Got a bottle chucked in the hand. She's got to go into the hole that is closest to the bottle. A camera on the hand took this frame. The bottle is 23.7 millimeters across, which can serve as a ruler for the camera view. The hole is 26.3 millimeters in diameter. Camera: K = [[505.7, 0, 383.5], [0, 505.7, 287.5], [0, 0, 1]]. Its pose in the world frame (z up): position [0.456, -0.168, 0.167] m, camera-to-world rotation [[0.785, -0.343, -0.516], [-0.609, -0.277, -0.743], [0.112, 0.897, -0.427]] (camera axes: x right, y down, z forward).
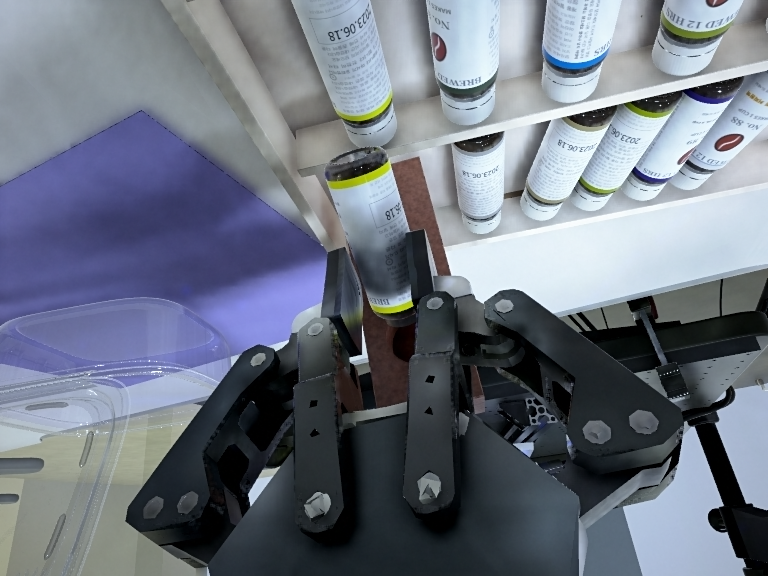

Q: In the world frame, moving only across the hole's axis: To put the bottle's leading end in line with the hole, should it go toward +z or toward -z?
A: +z
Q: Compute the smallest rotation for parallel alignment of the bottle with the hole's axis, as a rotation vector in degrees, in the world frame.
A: [32, -17, -4]
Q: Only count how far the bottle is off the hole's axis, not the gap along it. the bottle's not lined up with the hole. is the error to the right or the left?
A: to the left
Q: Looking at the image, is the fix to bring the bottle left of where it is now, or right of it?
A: The fix is to bring it right.
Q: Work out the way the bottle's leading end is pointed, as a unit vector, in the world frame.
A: [-0.30, -0.75, 0.59]
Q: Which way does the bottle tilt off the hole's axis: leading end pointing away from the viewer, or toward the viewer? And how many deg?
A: 36 degrees toward
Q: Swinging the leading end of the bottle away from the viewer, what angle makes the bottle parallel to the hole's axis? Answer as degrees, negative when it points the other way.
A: +36
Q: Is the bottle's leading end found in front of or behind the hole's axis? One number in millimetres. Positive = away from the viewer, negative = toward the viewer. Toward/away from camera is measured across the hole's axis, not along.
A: +5.9
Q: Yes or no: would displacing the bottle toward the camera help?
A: Yes
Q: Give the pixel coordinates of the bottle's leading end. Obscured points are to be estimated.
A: [404, 315]
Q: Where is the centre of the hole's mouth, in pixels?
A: [416, 333]
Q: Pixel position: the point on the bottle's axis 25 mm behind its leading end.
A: [387, 263]
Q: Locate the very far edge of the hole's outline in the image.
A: [405, 306]
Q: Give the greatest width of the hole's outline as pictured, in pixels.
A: 62
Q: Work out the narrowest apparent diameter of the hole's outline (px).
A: 58
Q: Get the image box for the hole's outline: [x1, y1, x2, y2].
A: [386, 304, 447, 363]
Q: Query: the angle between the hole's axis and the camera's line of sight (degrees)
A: 20
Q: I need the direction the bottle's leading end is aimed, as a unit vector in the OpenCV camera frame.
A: [0.28, 0.84, 0.46]
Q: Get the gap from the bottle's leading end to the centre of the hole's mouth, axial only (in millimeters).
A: 8.7
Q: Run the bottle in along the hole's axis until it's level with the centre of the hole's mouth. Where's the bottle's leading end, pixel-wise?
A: [407, 322]
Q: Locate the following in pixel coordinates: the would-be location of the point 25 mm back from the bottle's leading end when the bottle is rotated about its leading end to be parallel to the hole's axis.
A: [394, 292]
